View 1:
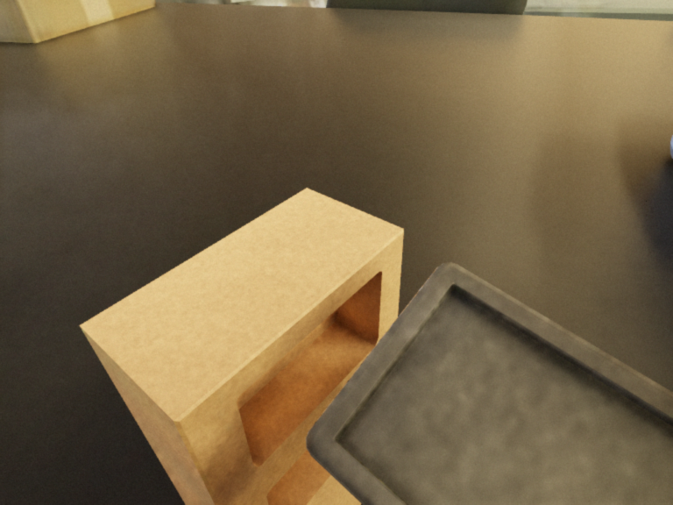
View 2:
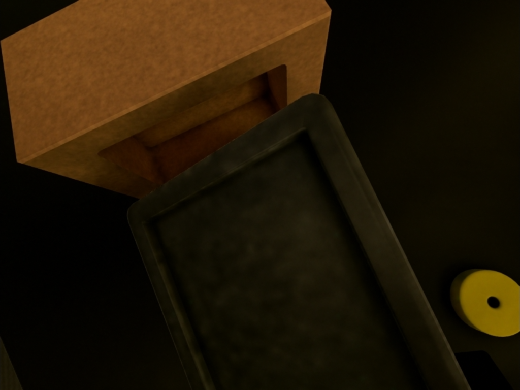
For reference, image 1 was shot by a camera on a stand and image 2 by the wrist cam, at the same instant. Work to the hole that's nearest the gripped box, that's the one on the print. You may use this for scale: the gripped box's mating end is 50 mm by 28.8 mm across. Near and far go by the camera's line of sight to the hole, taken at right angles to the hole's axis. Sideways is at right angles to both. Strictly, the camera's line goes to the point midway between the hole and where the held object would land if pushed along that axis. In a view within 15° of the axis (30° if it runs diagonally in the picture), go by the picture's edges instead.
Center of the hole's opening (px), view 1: (321, 365)
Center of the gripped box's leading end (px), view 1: (381, 363)
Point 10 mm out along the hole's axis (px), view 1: (352, 386)
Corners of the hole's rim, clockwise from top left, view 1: (233, 401), (381, 269), (379, 341), (255, 470)
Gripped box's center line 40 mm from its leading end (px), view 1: (549, 489)
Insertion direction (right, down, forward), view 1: [-0.76, -0.38, 0.52]
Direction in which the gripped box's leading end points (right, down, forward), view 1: [-0.75, -0.49, 0.44]
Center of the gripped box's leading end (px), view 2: (234, 165)
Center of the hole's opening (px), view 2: (209, 138)
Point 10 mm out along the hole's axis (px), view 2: (220, 167)
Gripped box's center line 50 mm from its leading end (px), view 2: (321, 373)
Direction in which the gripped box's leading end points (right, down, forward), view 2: [-0.39, -0.91, 0.13]
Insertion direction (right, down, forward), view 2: [-0.38, -0.89, 0.25]
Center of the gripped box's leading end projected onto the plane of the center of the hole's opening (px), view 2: (214, 116)
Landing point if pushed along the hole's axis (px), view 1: (332, 332)

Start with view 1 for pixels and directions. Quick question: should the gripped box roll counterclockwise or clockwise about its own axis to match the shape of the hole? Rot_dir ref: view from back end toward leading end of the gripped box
Clockwise

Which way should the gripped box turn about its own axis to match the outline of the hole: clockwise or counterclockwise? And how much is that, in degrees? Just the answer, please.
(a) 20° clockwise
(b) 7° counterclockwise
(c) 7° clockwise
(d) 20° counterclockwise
a

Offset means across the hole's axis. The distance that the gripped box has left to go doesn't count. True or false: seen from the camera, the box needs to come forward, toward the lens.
False

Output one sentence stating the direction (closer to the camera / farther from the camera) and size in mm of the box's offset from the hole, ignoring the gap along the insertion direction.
The box is 4.6 mm closer to the camera.

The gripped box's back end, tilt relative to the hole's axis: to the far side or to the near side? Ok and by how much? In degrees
Far side, 6°

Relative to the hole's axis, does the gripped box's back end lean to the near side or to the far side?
Far side

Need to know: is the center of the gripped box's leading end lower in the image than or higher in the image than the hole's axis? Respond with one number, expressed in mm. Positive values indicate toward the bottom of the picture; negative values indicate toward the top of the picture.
-8.2

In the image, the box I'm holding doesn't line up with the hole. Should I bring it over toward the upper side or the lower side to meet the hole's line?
lower

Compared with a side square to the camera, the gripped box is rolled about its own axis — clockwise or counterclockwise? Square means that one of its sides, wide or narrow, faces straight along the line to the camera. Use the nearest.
Clockwise

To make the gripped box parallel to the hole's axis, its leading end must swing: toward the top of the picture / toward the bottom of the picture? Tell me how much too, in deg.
Down, 4°

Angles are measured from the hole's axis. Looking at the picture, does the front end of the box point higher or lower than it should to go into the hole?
higher
